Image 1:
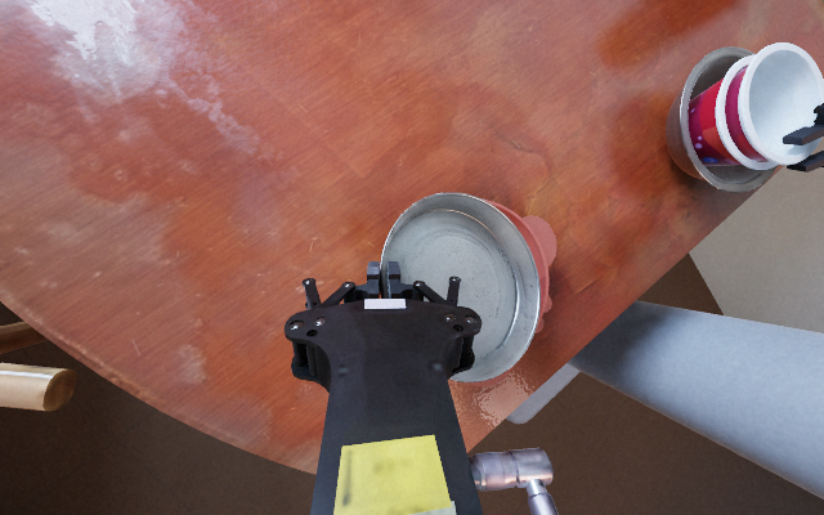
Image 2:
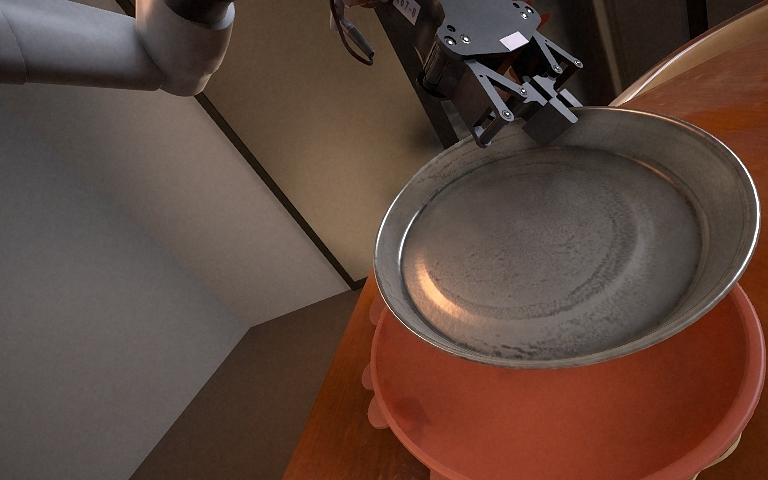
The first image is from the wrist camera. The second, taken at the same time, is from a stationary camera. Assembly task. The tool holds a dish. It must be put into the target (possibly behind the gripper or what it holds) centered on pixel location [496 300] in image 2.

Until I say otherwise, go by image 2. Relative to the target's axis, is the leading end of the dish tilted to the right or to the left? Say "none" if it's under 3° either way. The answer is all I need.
none

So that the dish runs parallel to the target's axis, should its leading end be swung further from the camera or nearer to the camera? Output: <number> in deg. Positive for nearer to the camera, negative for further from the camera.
+19

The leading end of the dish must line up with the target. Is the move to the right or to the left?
left

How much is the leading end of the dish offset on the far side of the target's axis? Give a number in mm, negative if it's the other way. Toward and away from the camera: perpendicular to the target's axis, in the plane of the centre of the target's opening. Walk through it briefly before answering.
Image 2: leading end at (508, 232), target at (496, 300)
Image 1: leading end at (455, 284), target at (472, 284)
Let g be the gap along the axis, d the offset away from image 2's camera, and s the offset to the right in image 2
s ≈ 20.0 mm
In image 2 it looks 28.0 mm out along the axis: 0.73 g + 0.68 d - 0.06 s = 28.0
In image 1 it looks -13.1 mm out along the axis: 0.42 g - 0.47 d - 0.78 s = -13.1
Solving: g = 24.5 mm, d = 16.6 mm
So: +16.6
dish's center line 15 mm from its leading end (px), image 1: (465, 281)
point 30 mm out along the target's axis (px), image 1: (488, 288)
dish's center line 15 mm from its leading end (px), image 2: (501, 213)
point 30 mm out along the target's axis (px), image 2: (472, 257)
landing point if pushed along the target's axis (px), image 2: (524, 267)
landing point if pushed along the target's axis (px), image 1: (445, 281)

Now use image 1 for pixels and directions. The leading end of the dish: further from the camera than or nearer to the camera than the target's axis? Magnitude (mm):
25.6 mm nearer

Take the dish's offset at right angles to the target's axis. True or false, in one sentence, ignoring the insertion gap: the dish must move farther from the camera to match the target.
True, it must move farther from the camera.
